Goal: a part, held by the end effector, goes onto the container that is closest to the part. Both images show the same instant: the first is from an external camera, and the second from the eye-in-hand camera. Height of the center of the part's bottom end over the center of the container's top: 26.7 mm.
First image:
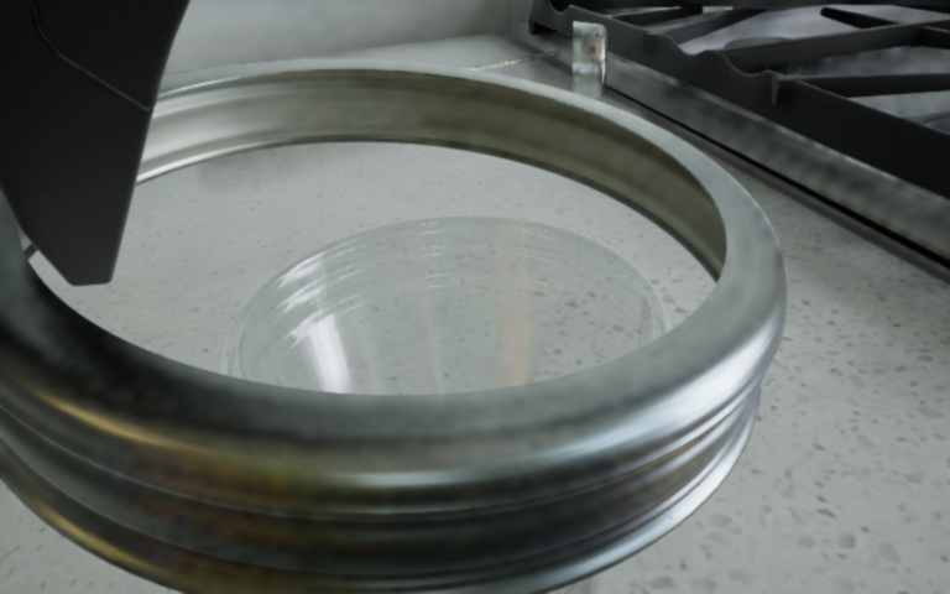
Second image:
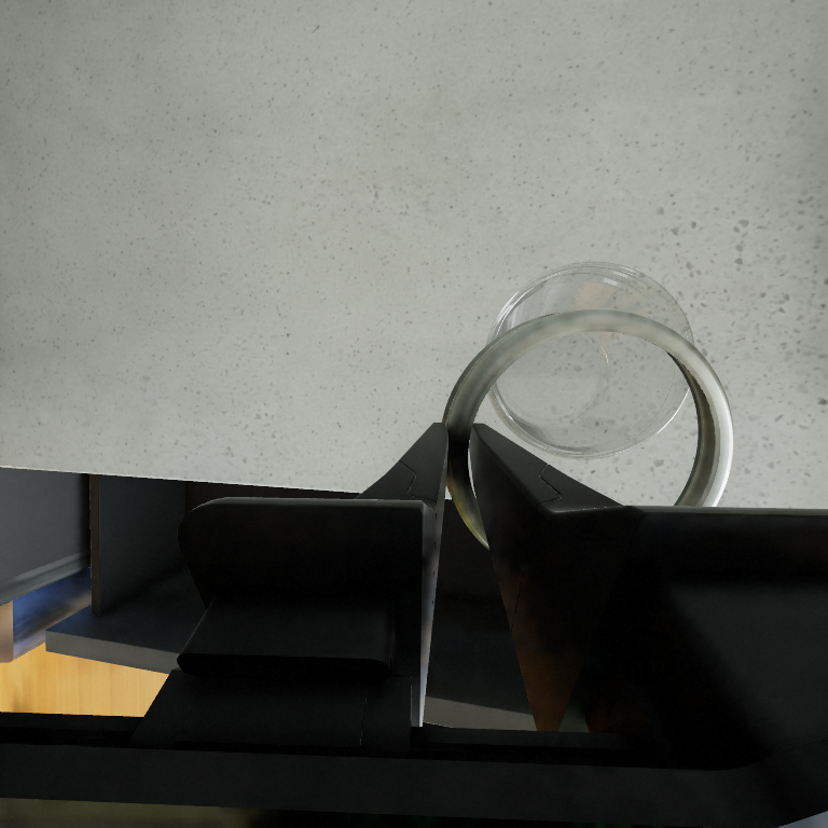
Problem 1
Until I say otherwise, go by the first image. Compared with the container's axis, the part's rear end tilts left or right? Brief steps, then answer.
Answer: Leading end at [392, 280]
10 mm back along its center line: [395, 210]
If it were straight, that would be at [383, 208]
The difference has a component of 12.1 px right
At about 8.5 px/mm, that's 12.1 / 8.5 = 1.4 mm
Its rear end leans asin(1.4 / 10) = 8° that way, so its leading end points left
Final answer: right
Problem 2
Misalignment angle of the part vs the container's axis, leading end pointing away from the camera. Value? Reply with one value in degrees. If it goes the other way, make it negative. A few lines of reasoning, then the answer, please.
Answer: If it were straight, the part would be seen about 60° from end-on
It's seen about 56° from end-on
Its rear end leans 60 - 56 = 4° toward the camera, so its leading end points away from the camera
Final answer: 4
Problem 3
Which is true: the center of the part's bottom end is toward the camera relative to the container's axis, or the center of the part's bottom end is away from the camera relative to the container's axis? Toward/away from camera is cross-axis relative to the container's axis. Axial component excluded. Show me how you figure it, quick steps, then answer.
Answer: The first image: leading end at [392, 280], container at [445, 306]
The second image: leading end at [568, 444], container at [587, 361]
Let g be the gap along the axis, d the offset away from the first image's camera, and s the offset to the right in the first image
s ≈ -7.5 mm
In the first image it looks 3.9 mm out along the axis: 0.84 g + 0.54 d + 0.02 s = 3.9
In the second image it looks 25.7 mm across the axis (down is positive): -0.87 d + 0.5 s = 25.7
Solving: g = 26.6 mm, d = -33.9 mm
Final answer: toward
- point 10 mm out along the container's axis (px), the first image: [441, 260]
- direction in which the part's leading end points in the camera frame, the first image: [-0.10, 0.81, 0.57]
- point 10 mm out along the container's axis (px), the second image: [596, 358]
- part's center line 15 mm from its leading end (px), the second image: [590, 455]
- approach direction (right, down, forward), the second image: [0.15, -0.04, 0.99]
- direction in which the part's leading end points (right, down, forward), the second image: [0.03, -0.14, 0.99]
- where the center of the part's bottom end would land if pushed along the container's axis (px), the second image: [549, 436]
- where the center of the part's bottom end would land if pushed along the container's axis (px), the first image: [414, 435]
